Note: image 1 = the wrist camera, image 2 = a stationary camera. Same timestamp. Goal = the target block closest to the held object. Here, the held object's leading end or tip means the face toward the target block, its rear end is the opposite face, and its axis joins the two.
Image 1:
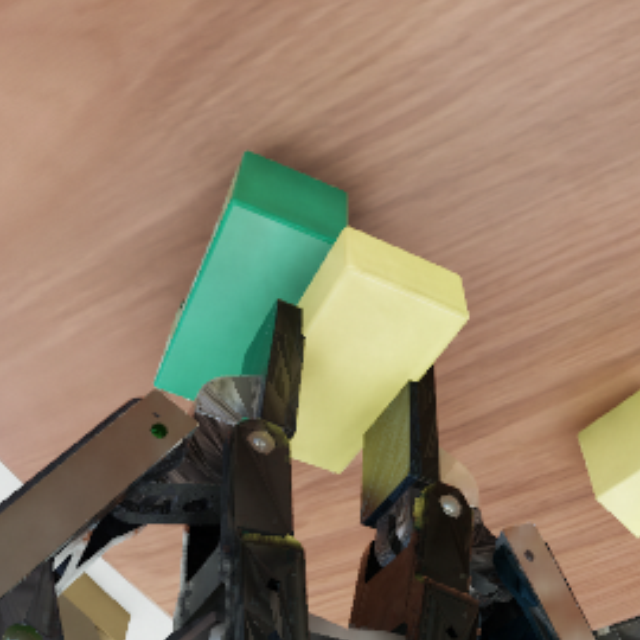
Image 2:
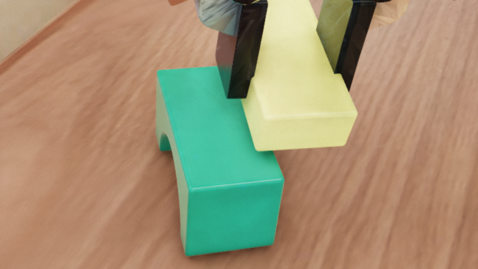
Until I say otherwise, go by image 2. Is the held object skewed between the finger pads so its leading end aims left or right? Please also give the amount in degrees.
left, 0.2 degrees

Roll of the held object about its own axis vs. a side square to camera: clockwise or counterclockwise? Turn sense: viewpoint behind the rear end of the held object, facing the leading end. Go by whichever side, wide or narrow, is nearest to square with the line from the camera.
counterclockwise

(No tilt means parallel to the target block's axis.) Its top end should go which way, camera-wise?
Away from the camera.

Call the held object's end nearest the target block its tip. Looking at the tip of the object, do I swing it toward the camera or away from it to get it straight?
Toward

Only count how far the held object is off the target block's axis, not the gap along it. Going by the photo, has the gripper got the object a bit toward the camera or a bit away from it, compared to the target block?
A bit away from the camera, 16.0 mm.

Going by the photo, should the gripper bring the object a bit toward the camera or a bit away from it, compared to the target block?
A bit toward the camera, 16.0 mm.
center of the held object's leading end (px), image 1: (343, 340)
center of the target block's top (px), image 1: (242, 322)
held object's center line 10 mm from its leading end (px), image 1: (341, 370)
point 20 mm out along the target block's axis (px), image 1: (231, 373)
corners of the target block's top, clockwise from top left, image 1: (231, 198), (350, 248), (251, 424), (149, 386)
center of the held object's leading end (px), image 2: (277, 82)
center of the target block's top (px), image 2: (215, 119)
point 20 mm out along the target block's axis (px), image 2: (219, 67)
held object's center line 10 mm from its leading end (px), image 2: (283, 59)
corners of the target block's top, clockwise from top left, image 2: (156, 68), (239, 62), (285, 180), (186, 190)
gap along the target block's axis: 0.0054 m
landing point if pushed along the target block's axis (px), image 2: (276, 95)
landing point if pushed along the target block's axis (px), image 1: (343, 327)
